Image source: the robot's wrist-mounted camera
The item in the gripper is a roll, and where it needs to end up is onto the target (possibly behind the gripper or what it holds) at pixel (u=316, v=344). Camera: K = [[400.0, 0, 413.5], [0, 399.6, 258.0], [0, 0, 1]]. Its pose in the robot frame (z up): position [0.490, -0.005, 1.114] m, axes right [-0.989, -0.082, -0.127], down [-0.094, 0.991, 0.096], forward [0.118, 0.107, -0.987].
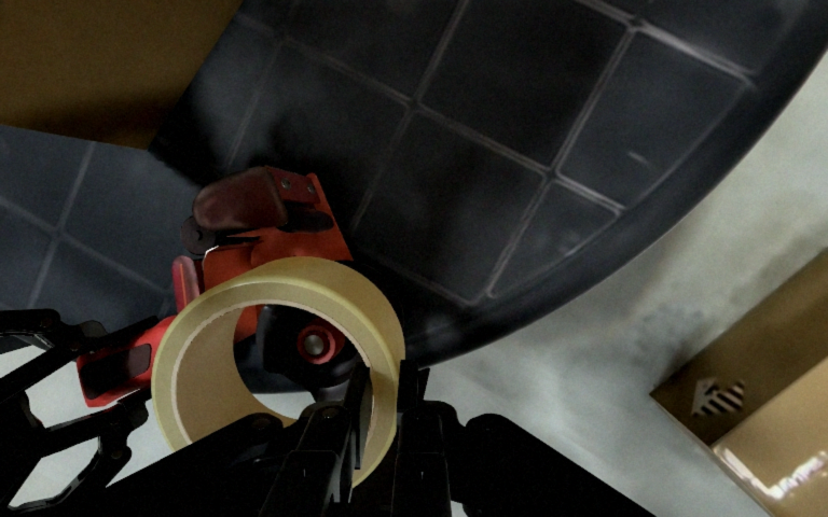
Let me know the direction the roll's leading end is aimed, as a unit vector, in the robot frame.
[0.13, -0.05, -0.99]
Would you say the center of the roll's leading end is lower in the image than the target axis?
no
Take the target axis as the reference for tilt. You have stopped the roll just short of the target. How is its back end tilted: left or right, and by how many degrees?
Right, 7°
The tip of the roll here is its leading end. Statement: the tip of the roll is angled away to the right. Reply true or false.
false
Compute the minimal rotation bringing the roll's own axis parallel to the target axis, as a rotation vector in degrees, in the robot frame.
[3, 7, 0]
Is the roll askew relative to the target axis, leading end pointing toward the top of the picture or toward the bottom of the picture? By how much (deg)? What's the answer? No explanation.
4 degrees up
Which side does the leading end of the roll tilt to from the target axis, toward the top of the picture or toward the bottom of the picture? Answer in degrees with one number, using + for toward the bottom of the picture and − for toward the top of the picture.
-4
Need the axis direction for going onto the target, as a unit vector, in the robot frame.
[0.00, 0.00, -1.00]
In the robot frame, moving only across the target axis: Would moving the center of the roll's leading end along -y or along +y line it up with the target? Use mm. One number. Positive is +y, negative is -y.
1.1
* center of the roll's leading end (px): [308, 351]
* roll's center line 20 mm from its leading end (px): [296, 368]
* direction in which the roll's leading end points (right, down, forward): [0.01, -0.16, 0.99]
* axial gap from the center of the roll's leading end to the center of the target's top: 13.7 mm
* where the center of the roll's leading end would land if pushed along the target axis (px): [318, 342]
